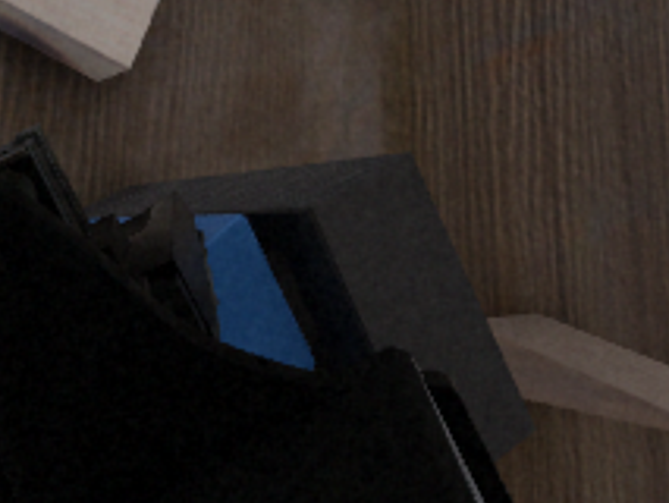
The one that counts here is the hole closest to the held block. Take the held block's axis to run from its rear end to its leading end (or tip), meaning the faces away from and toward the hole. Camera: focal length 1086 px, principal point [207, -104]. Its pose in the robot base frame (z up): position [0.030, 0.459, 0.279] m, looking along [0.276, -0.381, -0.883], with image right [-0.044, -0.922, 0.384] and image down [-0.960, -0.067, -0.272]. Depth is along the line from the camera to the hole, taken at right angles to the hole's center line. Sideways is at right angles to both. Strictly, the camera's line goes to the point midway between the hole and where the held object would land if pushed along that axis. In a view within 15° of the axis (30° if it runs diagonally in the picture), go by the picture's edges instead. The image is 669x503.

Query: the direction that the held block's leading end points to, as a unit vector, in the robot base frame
[0.50, -0.84, -0.22]

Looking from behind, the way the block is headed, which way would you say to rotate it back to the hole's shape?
Counterclockwise.

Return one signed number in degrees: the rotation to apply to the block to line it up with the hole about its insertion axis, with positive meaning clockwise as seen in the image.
-7

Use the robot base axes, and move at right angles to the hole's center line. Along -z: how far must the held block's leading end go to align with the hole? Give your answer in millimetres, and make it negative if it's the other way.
7.0

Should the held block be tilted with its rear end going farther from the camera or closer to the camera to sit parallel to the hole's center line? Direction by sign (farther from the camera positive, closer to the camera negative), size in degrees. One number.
11

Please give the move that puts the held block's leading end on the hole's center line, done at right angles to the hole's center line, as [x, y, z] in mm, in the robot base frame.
[-14.1, -6.0, -7.0]

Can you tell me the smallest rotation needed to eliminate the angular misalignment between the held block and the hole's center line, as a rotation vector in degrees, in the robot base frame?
[-12, -5, -8]

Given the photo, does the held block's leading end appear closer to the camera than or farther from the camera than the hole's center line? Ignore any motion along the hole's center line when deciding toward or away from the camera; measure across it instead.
Closer

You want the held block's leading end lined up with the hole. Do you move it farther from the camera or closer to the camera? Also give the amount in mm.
Farther, 10.4 mm

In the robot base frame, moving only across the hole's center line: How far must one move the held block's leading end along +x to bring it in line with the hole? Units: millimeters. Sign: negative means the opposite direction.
-14.1

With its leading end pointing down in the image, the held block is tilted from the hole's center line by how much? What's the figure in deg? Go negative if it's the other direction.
-10

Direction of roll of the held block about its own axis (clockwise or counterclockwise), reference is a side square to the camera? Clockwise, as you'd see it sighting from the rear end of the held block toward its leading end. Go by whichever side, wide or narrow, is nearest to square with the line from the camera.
Clockwise

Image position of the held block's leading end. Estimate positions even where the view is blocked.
[174, 283]

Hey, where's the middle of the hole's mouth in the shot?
[243, 326]

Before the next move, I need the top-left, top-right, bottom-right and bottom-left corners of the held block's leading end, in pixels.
[57, 217], [245, 210], [320, 365], [119, 340]

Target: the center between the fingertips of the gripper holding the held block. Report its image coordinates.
[170, 338]

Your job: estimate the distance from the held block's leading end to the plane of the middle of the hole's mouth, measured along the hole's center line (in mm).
11.9 mm

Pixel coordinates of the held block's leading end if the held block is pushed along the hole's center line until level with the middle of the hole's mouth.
[226, 253]

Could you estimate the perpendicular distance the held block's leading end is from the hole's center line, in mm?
16.9 mm
